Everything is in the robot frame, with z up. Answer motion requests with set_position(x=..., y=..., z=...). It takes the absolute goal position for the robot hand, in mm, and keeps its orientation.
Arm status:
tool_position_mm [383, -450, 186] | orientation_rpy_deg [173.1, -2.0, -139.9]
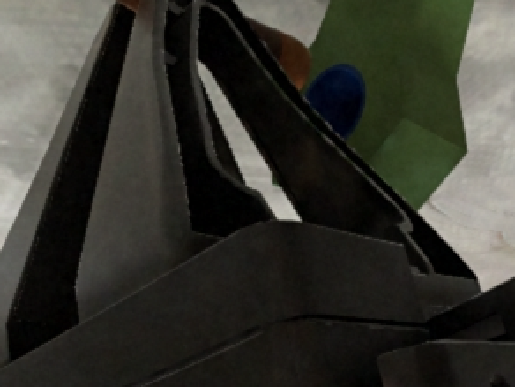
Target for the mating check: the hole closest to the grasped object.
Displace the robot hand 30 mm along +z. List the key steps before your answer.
Now at [383, -450, 186]
Move by [0, 0, 30]
x: 383 + 0 = 383
y: -450 + 0 = -450
z: 186 + 30 = 216
Answer: set_position(x=383, y=-450, z=216)
